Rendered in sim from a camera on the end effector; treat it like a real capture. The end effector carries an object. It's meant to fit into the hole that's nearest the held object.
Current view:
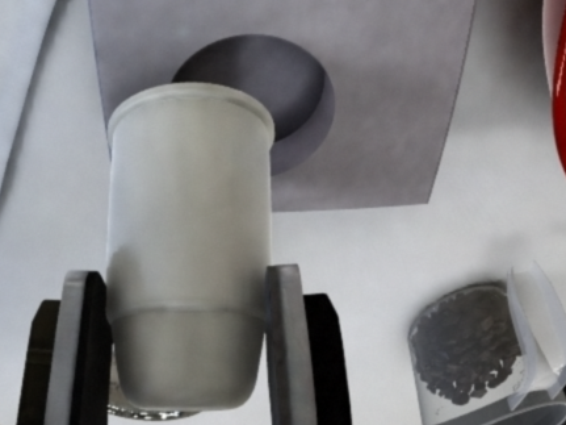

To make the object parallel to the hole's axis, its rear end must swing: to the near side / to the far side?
near side
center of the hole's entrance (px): (250, 113)
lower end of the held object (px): (191, 133)
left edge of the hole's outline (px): (164, 115)
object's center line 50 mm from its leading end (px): (192, 315)
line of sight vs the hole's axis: 33 degrees
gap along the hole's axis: 9.0 mm
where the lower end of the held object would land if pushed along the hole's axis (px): (192, 115)
